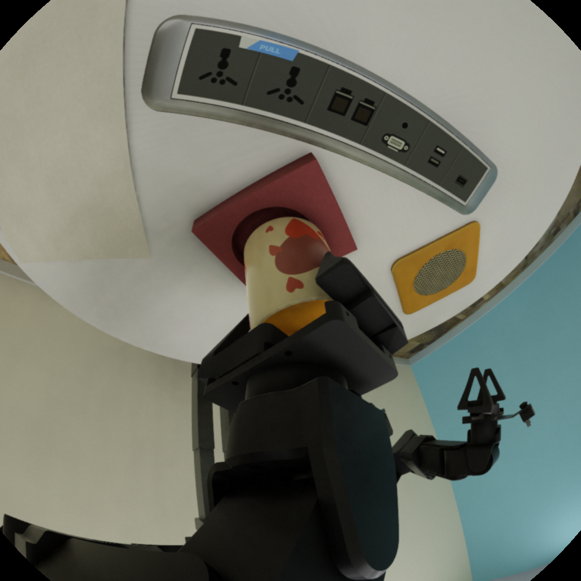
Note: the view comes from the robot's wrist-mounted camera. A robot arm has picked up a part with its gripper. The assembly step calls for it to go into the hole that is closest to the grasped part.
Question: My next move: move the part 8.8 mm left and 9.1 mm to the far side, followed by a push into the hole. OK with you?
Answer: No. That move goes the wrong way. Move the part 8.8 mm left and 9.1 mm to the near side. Then guide it straight in.
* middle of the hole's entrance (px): (273, 243)
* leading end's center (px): (284, 249)
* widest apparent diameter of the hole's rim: 84 px
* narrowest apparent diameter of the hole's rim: 66 px
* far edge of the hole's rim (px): (280, 272)
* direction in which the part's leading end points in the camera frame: [-0.19, -0.74, 0.65]
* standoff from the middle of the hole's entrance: 1.9 mm
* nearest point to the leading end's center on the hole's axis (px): (274, 244)
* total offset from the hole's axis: 12.7 mm
